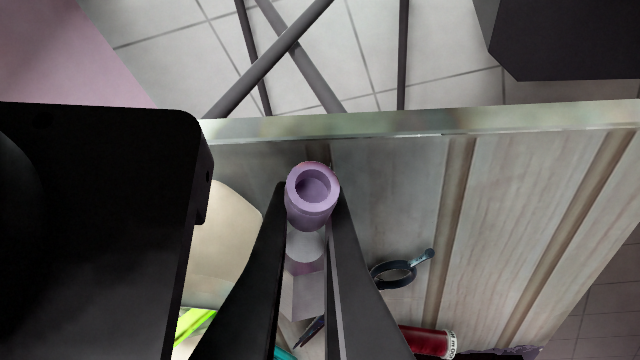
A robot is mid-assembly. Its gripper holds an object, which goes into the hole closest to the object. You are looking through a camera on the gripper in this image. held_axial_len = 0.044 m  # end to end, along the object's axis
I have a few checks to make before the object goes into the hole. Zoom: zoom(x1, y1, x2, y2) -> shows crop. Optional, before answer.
zoom(240, 50, 490, 300)
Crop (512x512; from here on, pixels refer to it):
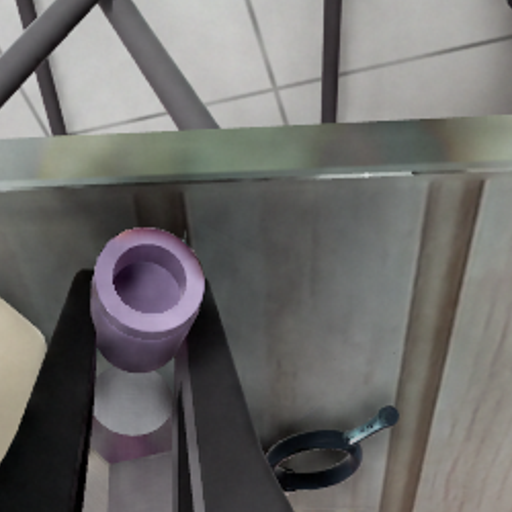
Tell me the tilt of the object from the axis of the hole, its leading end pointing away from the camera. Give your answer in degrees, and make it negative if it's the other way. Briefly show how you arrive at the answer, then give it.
If it were straight, the object would be seen about 35° from end-on
It's seen about 9° from end-on
Its tail end leans 35 - 9 = 26° towards the camera, so its leading end points away from the camera
Final answer: +26
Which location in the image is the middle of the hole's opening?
(131, 397)
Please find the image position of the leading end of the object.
(136, 334)
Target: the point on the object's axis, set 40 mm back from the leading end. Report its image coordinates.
(148, 283)
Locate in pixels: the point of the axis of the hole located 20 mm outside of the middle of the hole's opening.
(136, 332)
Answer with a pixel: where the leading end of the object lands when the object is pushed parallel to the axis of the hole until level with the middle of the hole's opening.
(132, 390)
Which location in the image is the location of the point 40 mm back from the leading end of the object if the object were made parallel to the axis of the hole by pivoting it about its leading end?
(149, 157)
